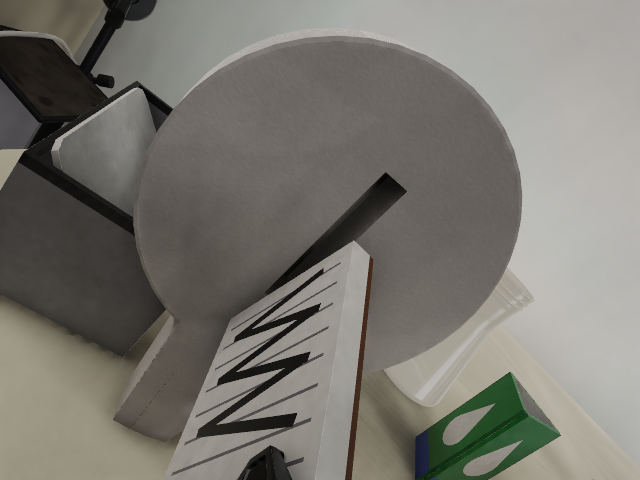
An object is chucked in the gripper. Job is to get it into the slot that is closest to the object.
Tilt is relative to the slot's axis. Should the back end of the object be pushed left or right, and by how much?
Right, 13°
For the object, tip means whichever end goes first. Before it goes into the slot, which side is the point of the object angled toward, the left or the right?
It's angled toward the right.
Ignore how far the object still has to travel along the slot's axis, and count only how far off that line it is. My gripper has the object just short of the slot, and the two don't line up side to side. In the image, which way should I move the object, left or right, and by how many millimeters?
Right, 13.2 mm
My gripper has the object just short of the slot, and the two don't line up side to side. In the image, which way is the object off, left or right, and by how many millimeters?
Left, 13.2 mm
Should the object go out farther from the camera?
No
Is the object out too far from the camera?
Yes
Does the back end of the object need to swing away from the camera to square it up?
No
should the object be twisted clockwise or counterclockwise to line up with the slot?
counterclockwise
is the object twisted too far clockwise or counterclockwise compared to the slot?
clockwise
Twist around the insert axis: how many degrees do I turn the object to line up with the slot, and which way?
5°, counterclockwise
